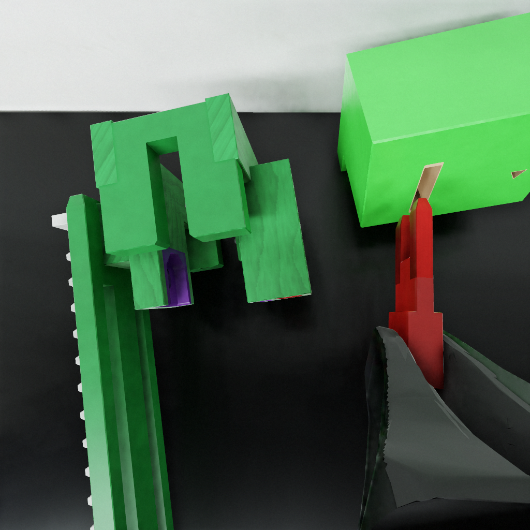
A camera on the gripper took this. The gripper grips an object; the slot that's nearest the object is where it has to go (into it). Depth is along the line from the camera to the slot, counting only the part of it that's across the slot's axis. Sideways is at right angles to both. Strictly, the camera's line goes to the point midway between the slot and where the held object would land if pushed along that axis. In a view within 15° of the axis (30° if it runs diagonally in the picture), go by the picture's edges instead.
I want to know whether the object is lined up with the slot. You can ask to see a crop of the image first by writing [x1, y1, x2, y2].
[210, 80, 530, 400]
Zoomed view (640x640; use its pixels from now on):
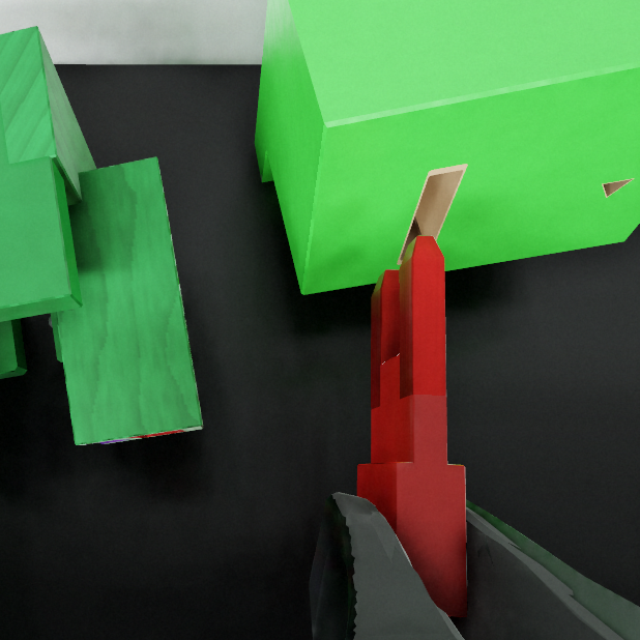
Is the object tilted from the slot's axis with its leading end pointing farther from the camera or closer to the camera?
Closer
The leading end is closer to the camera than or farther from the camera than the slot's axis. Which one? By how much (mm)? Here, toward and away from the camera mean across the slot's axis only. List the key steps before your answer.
Leading end at (403, 257), slot at (428, 219)
Gap along the axis ≈ 11.2 mm
Pushed straight in, it lands at (387, 206)
Its miss has a component of 26.8 px closer to the camera
Scale that way ≈ 2.88 px/mm
Offset = 26.8 / 2.88 = 9.3 mm
Final answer: Closer, 9.3 mm
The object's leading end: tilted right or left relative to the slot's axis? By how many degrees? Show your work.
Leading end at (403, 257)
30 mm back along its center line: (405, 428)
If it were straight, that would be at (455, 416)
The difference has a component of 53.9 px left
At about 6.63 px/mm, that's 53.9 / 6.63 = 8.1 mm
Its tail end leans asin(8.1 / 30) = 16° that way, so its leading end points right
Final answer: Right, 16°
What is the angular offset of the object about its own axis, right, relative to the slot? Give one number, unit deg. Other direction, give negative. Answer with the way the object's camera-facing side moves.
3
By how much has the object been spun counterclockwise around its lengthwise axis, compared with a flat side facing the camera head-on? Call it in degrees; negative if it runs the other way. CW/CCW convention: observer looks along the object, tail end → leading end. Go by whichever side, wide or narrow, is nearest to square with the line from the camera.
-16
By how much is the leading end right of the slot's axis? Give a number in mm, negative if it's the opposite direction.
-5.8
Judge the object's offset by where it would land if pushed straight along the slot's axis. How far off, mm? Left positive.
5.8 mm
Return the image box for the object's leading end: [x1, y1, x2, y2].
[375, 233, 438, 276]
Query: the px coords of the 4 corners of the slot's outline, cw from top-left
(428, 175), (463, 169), (428, 256), (399, 260)
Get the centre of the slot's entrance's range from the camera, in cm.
14.9 cm
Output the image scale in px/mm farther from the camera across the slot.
2.7
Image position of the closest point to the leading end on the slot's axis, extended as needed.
(446, 269)
